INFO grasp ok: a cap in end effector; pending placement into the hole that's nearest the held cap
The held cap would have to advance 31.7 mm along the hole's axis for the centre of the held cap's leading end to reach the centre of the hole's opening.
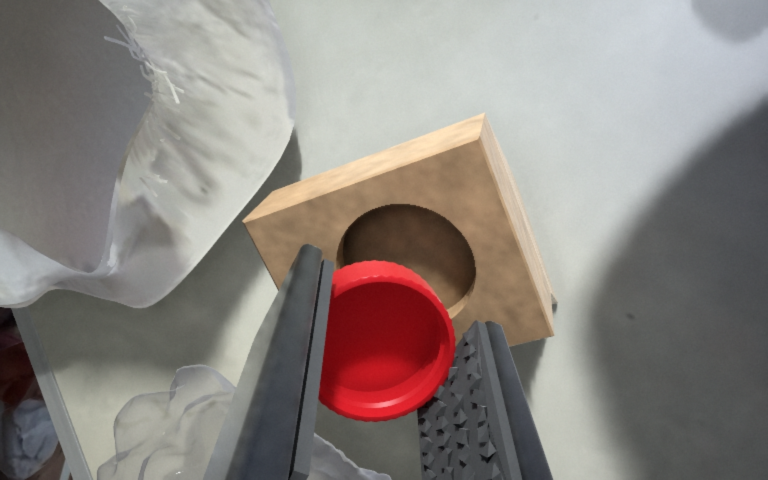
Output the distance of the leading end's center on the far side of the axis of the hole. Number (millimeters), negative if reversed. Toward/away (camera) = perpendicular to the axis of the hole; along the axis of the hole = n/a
-1.4
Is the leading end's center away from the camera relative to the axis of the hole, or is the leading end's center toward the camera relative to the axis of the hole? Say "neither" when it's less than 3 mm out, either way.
neither
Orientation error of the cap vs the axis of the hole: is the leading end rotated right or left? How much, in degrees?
Left, 15°
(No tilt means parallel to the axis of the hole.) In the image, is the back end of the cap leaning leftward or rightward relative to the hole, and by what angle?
Rightward, 15°
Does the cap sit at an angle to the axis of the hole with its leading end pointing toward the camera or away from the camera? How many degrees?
Away, 16°
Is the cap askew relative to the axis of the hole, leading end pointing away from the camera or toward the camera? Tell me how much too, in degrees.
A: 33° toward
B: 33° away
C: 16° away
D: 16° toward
C
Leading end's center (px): (371, 328)
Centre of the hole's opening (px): (404, 270)
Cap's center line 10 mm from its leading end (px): (377, 348)
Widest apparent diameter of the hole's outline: 141 px
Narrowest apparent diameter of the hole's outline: 124 px
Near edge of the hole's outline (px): (428, 208)
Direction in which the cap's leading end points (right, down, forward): [-0.14, -0.24, 0.96]
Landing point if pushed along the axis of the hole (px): (397, 262)
